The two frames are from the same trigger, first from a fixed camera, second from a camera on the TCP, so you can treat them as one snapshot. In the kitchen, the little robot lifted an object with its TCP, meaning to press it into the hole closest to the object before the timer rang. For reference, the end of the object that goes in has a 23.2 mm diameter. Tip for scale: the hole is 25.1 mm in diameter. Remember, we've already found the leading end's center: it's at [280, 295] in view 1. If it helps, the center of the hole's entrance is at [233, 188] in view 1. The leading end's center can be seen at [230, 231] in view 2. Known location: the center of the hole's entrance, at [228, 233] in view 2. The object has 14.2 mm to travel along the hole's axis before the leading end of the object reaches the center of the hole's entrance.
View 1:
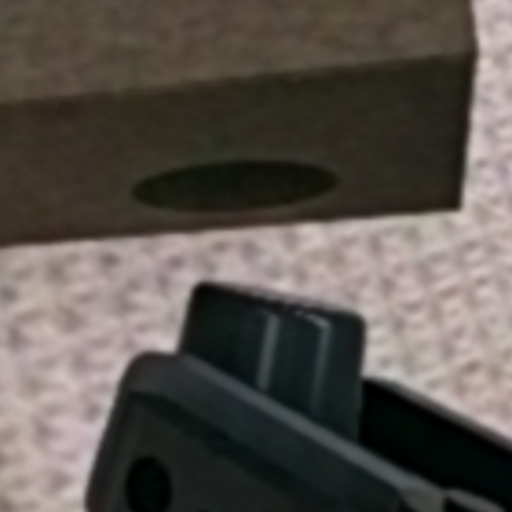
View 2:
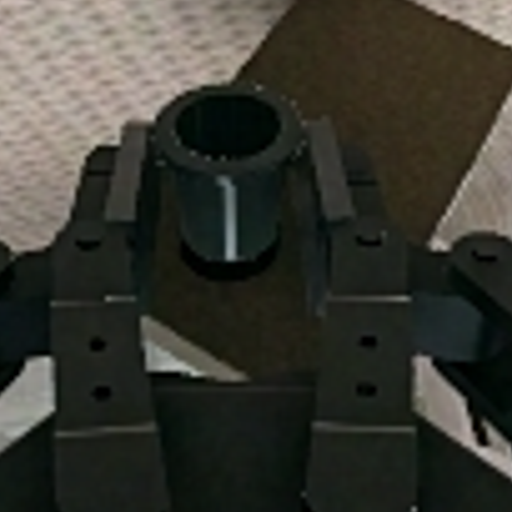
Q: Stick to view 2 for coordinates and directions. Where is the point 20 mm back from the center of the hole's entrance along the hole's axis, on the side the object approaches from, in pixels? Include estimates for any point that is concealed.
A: [229, 196]

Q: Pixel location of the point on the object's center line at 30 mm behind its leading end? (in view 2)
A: [227, 126]

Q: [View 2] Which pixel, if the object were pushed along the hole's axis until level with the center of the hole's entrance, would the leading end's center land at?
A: [229, 255]

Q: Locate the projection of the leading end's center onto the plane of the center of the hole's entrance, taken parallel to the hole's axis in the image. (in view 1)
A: [269, 178]

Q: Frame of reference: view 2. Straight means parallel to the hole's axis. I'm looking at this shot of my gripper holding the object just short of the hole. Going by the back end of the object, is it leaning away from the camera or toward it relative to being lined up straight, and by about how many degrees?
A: Away from the camera, 20.3°

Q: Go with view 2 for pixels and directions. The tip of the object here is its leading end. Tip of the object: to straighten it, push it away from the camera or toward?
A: Away

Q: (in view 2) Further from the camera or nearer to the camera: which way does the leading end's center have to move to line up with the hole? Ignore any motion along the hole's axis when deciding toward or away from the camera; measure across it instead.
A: further
